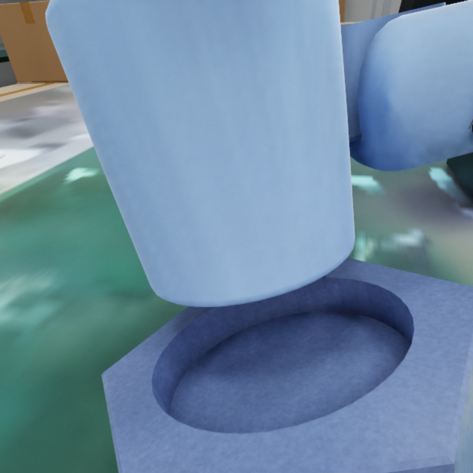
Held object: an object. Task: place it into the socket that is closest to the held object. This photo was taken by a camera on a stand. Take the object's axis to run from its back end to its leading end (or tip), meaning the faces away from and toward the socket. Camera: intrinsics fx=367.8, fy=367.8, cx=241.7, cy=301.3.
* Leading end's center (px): (250, 258)
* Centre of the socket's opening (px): (273, 334)
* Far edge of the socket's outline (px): (259, 288)
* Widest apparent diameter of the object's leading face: 207 px
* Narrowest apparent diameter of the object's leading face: 72 px
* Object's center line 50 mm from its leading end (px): (196, 25)
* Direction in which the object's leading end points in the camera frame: [0.22, 0.87, 0.44]
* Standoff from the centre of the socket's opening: 12 mm
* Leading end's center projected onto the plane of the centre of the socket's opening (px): (263, 300)
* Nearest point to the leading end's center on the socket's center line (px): (258, 285)
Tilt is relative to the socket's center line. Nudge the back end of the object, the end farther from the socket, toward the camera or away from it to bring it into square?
Away from it
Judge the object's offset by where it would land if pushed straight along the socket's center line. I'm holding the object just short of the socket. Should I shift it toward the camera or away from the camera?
I should shift it toward the camera.
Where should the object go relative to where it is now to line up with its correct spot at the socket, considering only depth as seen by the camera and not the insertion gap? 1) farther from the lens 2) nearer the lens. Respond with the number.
2
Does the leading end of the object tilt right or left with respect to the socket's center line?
Left
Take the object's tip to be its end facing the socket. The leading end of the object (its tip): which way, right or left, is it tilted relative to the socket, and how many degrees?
Left, 4°
